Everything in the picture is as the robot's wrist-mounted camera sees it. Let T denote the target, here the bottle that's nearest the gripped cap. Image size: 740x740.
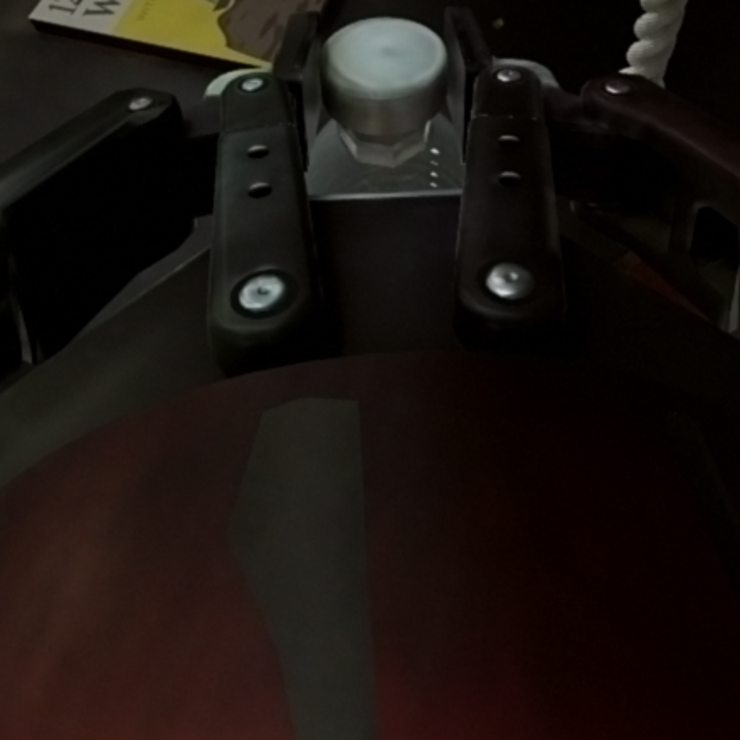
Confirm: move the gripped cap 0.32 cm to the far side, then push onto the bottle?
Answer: No. Swing the gripped cap's rear end 16° to the near side, pivoting on its lower end. Then make that move, and slide it straight on.
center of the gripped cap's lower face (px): (384, 91)
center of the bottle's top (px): (384, 109)
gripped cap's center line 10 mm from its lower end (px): (383, 58)
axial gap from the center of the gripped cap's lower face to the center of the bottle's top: 1.31 cm
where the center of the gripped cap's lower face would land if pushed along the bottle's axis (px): (386, 120)
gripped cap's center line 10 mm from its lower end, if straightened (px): (383, 67)
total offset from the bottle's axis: 0.32 cm
